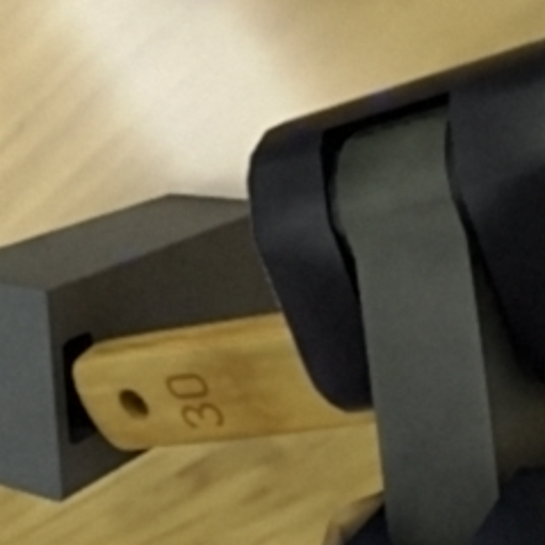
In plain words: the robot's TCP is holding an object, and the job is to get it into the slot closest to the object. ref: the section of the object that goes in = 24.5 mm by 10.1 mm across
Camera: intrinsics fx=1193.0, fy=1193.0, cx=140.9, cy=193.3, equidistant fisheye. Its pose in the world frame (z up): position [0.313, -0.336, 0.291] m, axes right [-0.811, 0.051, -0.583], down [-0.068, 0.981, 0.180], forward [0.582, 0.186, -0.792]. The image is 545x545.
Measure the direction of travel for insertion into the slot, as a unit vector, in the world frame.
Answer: [1.00, 0.00, 0.00]
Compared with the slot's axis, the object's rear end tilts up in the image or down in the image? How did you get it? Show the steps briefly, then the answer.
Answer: Leading end at [94, 398]
50 mm back along its center line: [262, 375]
If it were straight, that would be at [289, 438]
The difference has a component of 56.2 px up in the image
At about 4.99 px/mm, that's 56.2 / 4.99 = 11.3 mm
Its rear end leans asin(11.3 / 50) = 13° that way, so its leading end points down in the image
Answer: Up
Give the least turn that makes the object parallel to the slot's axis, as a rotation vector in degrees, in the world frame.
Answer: [0, -6, -18]
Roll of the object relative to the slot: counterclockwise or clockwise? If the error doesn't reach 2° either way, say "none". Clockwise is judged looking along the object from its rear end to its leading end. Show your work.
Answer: Across its leading end, its midline runs from [78, 369] to [110, 427]
Matched to the slot, that would run from [84, 365] to [104, 431]
So it's rolled about 15° counterclockwise
Answer: Counterclockwise
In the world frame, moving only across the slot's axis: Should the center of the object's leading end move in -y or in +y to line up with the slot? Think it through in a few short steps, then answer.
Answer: Move down in the image ≈ -1.6 mm, along [0.00, 0.90, 0.43]
Move away from the camera ≈ -0.9 mm, along [0.00, 0.43, -0.90]
y: -1.6 × 0.9 + -0.9 × 0.43 = -1.8 mm
Answer: -y
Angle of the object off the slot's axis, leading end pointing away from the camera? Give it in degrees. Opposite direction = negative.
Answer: 14
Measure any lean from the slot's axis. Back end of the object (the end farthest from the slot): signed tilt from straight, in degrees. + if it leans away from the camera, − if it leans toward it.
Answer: -14°
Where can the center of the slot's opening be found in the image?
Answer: [80, 388]
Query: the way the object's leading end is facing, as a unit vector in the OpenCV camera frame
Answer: [-0.69, 0.21, 0.69]
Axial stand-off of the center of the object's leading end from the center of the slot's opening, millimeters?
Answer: 3.8 mm
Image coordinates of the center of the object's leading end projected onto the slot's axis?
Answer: [93, 391]
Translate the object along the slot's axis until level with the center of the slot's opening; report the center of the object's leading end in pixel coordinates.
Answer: [81, 396]
